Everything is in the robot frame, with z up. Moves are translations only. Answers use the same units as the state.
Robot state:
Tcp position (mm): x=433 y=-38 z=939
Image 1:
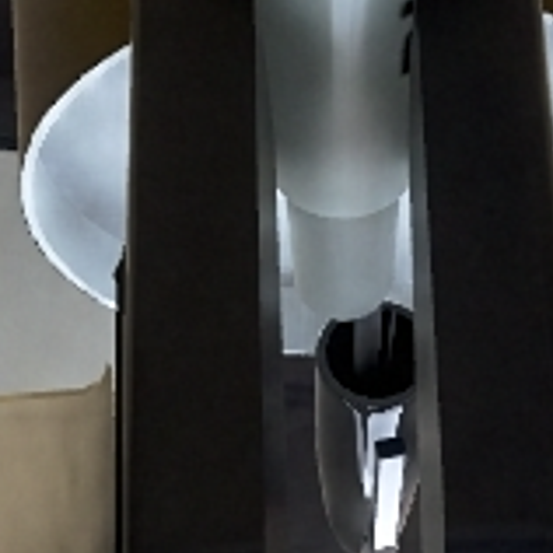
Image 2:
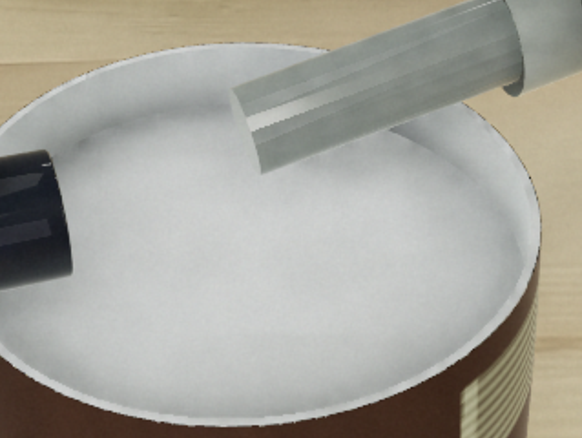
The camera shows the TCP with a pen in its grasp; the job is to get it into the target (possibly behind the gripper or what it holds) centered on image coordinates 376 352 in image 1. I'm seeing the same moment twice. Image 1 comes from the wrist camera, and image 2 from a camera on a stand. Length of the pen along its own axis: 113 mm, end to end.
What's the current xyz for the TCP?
x=433 y=-38 z=939
